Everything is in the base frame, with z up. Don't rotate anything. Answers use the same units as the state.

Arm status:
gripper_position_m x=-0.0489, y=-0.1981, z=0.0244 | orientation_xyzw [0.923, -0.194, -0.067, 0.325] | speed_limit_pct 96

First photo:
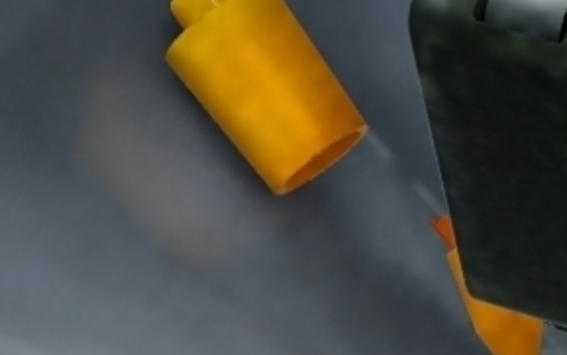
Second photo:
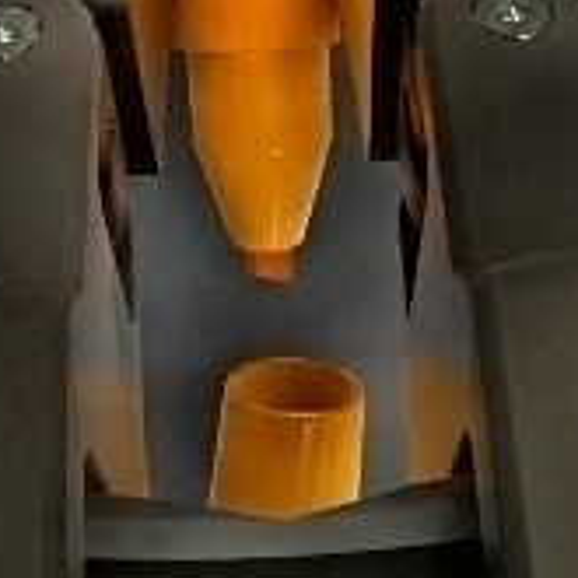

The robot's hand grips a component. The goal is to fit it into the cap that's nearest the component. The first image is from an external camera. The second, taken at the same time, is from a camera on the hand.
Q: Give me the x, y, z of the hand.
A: x=-0.0489, y=-0.1981, z=0.0244
